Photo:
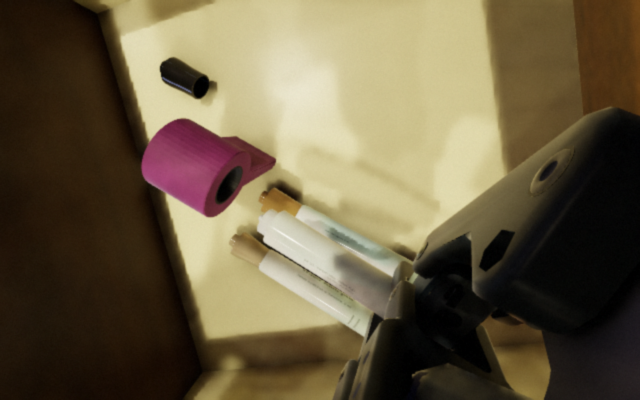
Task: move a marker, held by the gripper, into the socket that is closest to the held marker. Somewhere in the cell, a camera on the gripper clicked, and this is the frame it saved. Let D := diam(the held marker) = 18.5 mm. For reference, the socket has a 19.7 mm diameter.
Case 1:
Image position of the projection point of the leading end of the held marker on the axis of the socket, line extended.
(264, 205)
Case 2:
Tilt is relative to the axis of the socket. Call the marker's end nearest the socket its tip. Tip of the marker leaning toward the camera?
No
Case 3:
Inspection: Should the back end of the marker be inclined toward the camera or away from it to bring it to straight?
The back end should be inclined 9° away from the camera.
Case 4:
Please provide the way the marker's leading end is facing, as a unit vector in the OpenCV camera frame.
[-0.85, -0.49, 0.22]
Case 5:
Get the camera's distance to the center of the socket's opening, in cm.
14.3 cm
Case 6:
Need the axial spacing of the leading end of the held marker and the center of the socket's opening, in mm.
19.8
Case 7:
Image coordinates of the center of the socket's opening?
(229, 185)
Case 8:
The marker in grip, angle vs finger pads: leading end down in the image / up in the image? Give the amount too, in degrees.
1° up
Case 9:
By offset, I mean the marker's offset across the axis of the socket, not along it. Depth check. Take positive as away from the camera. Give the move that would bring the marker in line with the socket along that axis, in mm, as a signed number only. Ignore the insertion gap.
-4.4
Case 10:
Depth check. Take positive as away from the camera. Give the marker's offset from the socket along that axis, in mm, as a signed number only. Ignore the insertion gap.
+4.4
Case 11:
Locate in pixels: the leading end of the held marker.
(259, 216)
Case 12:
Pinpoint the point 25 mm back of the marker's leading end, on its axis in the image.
(300, 242)
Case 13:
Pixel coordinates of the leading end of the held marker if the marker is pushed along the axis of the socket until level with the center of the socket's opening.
(225, 197)
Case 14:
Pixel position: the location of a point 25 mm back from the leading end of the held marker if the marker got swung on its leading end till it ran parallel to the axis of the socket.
(302, 241)
